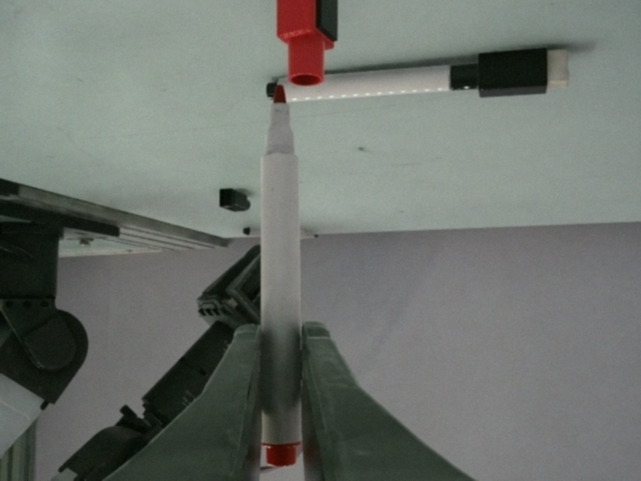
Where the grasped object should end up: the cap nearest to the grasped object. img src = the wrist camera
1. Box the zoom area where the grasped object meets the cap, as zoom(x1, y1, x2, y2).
zoom(200, 50, 380, 230)
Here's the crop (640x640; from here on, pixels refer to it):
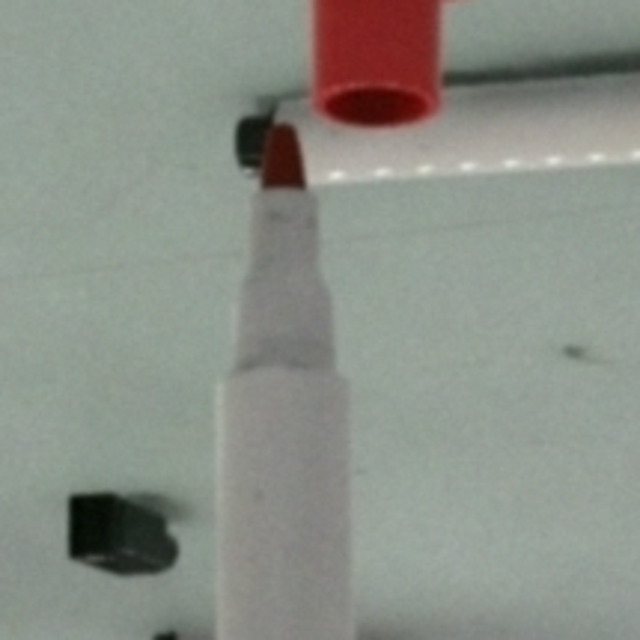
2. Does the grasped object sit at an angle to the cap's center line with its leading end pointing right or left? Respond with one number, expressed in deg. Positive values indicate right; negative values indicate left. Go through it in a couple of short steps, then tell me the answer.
Leading end at [283, 125]
30 mm back along its center line: [285, 556]
If it were straight, that would be at [280, 558]
The difference has a component of 5.2 px right
At about 14.98 px/mm, that's 5.2 / 14.98 = 0.3 mm
Its tail end leans asin(0.3 / 30) = 1° that way, so its leading end points left
So: -1
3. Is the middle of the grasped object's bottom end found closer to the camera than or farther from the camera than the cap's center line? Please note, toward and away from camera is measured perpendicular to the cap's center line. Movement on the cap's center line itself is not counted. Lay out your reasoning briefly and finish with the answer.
Leading end at [283, 125], cap at [376, 106]
Gap along the axis ≈ 3.7 mm
Pushed straight in, it lands at [283, 73]
Its miss has a component of 31.4 px closer to the camera
Scale that way ≈ 5.28 px/mm
Offset = 31.4 / 5.28 = 5.9 mm
So: closer
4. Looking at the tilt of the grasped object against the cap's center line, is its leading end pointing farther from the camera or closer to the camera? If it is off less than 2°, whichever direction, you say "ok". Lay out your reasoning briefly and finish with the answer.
If it were straight, the grasped object would be seen about 70° from end-on
It's seen about 69° from end-on
Its tail end leans 70 - 69 = 1° closer to the camera, so its leading end points farther from the camera
So: ok
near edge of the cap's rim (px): [377, 87]
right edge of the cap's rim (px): [429, 107]
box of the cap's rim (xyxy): [325, 87, 428, 125]
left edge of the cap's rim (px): [324, 105]
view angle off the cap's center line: 69°
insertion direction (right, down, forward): [0.00, -0.99, 0.12]
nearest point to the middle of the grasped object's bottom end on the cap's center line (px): [376, 156]
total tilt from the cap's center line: 1°
